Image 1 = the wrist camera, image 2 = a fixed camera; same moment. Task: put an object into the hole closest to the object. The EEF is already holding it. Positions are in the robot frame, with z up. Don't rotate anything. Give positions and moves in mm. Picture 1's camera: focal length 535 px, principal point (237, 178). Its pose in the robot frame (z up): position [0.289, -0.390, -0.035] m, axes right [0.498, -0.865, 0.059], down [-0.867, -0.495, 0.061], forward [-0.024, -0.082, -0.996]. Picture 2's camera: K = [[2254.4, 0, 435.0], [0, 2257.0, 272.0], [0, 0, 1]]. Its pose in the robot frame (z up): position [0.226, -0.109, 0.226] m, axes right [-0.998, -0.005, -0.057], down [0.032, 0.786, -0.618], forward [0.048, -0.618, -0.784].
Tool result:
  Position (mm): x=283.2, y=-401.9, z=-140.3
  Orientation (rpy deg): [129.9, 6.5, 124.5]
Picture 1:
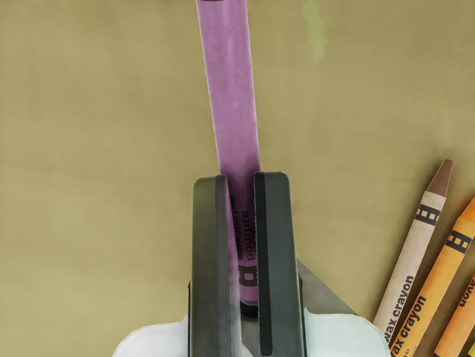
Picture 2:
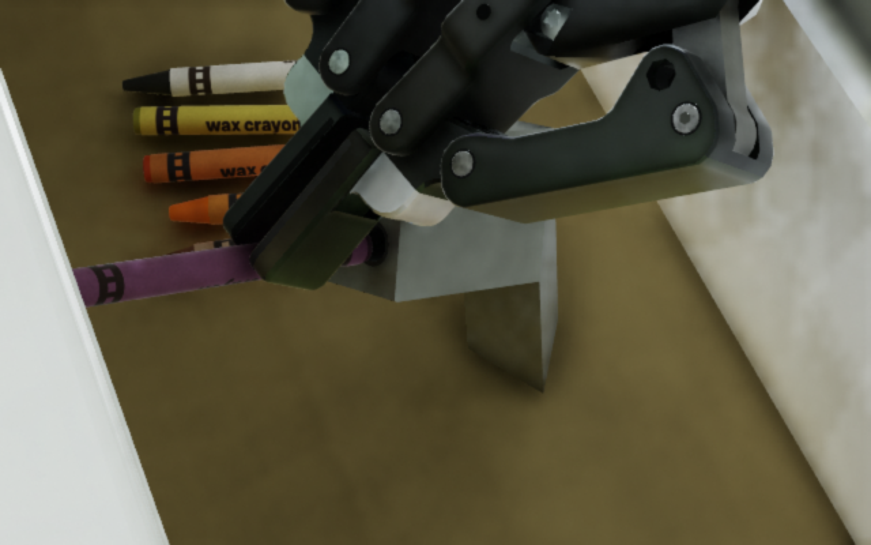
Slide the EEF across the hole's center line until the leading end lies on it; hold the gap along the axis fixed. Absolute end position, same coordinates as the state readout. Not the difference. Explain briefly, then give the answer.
Now at x=283.2, y=-401.9, z=-140.3
Move by x=-0.1, y=-0.2, z=0.4
x: 283.2 - 0.1 = 283.1
y: -401.9 - 0.2 = -402.1
z: -140.3 + 0.4 = -139.9
=> x=283.1, y=-402.1, z=-139.9
